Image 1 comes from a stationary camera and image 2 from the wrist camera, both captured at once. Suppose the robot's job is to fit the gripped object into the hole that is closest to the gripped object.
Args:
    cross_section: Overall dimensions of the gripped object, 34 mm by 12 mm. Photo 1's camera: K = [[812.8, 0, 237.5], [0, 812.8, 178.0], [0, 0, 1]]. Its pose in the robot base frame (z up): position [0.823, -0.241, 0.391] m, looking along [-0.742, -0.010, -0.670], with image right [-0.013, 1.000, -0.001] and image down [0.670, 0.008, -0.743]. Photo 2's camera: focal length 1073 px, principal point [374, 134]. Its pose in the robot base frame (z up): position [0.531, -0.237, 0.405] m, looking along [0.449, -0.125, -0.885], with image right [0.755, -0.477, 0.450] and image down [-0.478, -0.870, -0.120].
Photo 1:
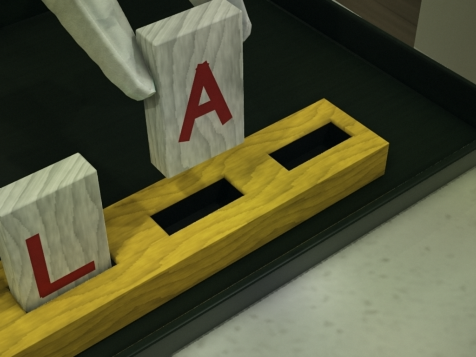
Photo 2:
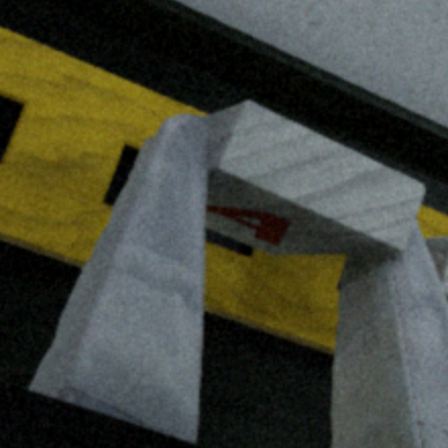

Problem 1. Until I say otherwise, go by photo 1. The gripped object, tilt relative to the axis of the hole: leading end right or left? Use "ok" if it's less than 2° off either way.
ok

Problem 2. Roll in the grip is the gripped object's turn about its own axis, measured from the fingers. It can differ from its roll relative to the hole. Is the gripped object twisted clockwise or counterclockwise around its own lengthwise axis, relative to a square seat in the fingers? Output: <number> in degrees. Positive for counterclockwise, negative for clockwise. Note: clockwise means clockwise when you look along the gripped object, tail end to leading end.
0

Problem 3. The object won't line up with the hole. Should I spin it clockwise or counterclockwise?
Spin it 2° counterclockwise.

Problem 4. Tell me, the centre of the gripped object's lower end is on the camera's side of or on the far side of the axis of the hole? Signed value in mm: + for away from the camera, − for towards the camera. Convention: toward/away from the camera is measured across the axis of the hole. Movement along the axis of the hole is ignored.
2.7

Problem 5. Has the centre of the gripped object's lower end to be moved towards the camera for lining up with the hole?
yes

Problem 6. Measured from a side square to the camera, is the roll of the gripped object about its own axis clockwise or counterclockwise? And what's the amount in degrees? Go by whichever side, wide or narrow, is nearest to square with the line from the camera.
counterclockwise, 32°

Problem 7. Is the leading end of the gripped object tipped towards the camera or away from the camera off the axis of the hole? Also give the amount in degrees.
0°
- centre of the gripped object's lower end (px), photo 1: [198, 153]
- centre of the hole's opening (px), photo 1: [197, 203]
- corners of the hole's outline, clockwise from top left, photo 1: [147, 213], [223, 174], [246, 193], [169, 235]
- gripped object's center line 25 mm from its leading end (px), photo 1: [194, 97]
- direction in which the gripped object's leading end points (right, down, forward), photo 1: [0.02, 0.74, 0.67]
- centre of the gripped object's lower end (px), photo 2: [210, 197]
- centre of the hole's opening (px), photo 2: [190, 201]
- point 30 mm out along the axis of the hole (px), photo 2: [236, 192]
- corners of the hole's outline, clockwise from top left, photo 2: [125, 141], [273, 200], [253, 260], [101, 203]
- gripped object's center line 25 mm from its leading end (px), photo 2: [255, 190]
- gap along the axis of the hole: 22.9 mm
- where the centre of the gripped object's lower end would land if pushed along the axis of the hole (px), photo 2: [177, 204]
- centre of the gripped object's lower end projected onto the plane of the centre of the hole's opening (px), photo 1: [200, 198]

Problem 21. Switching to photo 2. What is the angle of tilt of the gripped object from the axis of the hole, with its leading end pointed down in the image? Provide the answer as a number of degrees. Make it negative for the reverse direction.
-1

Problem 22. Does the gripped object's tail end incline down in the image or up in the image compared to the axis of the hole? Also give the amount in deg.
down, 1°
